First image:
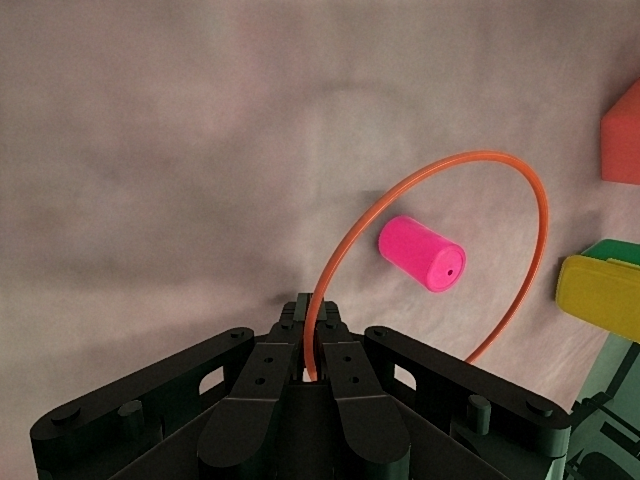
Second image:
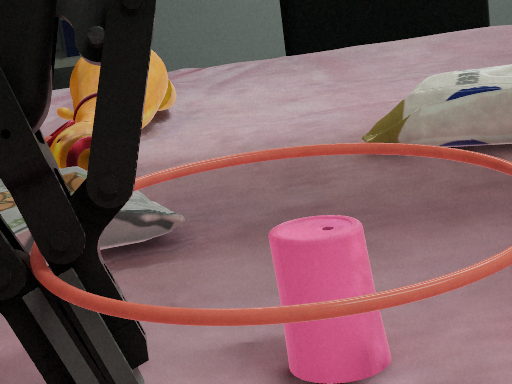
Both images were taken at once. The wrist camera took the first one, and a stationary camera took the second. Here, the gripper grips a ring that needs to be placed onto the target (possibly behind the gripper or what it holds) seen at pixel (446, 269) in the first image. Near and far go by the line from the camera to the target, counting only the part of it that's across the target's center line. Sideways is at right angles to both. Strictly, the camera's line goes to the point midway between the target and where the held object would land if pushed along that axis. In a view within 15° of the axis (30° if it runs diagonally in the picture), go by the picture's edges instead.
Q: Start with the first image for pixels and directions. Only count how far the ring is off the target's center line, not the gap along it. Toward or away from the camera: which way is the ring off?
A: Toward the camera
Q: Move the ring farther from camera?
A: Yes
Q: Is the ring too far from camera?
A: No
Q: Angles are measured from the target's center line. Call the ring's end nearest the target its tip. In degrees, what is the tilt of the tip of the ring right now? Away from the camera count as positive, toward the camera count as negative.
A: -2°
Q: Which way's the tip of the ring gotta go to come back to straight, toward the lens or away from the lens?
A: Away
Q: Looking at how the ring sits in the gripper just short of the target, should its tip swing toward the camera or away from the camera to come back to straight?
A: Its tip should swing 2° away from the camera.
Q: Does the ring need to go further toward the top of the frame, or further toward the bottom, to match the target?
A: Further toward the top
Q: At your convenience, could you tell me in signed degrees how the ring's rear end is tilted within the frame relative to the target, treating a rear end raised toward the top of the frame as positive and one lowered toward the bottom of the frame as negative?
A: -3°
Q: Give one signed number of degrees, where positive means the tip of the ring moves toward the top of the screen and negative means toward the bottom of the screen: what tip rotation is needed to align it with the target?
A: -3
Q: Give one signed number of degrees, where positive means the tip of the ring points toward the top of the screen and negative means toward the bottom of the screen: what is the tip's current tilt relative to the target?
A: 3
